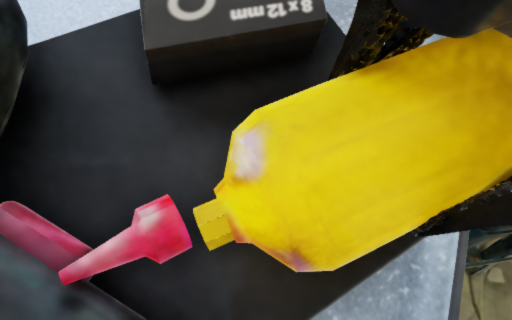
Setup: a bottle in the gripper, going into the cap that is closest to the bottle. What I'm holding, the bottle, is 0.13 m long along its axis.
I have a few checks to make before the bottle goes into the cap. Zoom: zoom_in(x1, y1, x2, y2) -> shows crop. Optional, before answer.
zoom_in(140, 110, 350, 320)
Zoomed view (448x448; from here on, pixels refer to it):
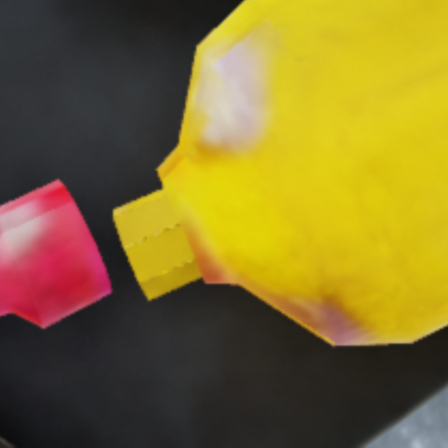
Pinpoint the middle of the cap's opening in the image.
(82, 237)
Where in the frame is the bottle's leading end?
(130, 254)
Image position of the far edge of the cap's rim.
(77, 240)
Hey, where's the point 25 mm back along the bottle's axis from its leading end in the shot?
(275, 191)
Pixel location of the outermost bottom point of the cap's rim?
(104, 286)
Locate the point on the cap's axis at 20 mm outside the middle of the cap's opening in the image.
(193, 185)
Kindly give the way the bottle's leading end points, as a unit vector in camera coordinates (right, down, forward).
[-0.91, 0.38, -0.13]
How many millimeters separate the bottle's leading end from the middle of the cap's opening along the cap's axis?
5.3 mm
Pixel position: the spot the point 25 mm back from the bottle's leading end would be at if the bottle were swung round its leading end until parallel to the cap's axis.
(265, 189)
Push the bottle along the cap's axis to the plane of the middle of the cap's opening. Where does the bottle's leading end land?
(99, 269)
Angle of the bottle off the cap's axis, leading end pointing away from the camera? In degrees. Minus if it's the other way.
14
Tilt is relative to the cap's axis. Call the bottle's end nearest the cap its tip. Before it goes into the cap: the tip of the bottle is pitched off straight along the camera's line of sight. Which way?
Away from the lens
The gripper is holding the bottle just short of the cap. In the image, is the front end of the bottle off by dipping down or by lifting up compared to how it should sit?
up
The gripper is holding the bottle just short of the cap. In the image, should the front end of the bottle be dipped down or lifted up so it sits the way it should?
down
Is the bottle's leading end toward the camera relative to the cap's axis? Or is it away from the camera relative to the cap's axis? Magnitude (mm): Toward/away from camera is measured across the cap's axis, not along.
Hard to tell from this view: somewhere between 5.0 mm toward and 6.0 mm away. A closer look or another angle would help.
